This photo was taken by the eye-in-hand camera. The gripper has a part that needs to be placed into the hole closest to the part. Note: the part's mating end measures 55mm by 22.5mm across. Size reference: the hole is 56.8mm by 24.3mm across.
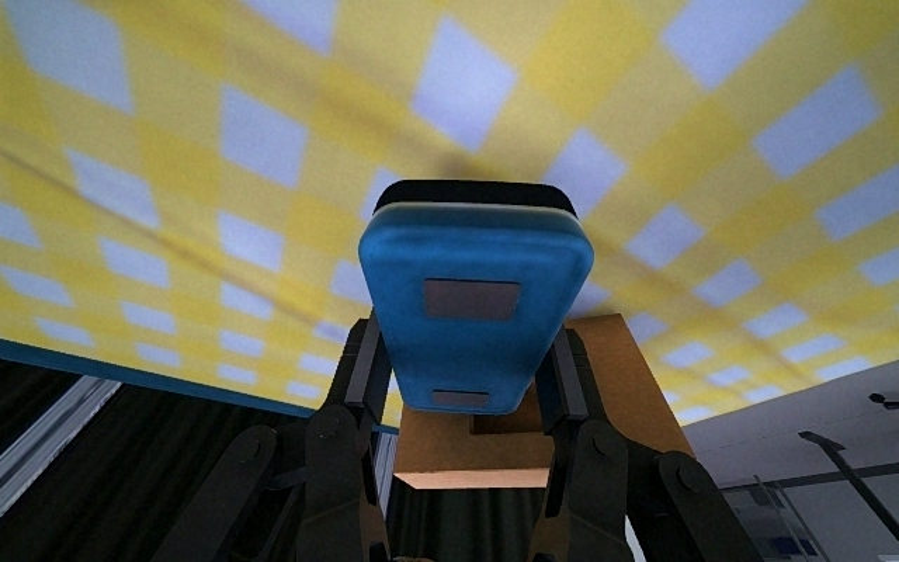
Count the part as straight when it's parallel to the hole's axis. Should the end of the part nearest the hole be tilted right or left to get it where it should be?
right
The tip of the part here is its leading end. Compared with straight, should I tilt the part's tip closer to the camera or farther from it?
Closer to the camera.
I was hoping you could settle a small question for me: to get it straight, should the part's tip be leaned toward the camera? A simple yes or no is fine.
Yes
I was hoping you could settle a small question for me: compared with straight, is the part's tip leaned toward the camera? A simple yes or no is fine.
No
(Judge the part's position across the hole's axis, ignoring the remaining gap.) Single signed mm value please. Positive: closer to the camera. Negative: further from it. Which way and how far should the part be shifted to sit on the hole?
15
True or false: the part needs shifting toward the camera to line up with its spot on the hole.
True
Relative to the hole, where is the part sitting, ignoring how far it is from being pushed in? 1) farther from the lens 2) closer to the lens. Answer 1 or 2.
1
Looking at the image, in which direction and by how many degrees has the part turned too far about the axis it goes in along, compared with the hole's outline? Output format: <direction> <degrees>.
clockwise 2
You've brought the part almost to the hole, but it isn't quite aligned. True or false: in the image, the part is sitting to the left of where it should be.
True
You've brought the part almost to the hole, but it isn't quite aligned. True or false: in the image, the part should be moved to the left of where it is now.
False
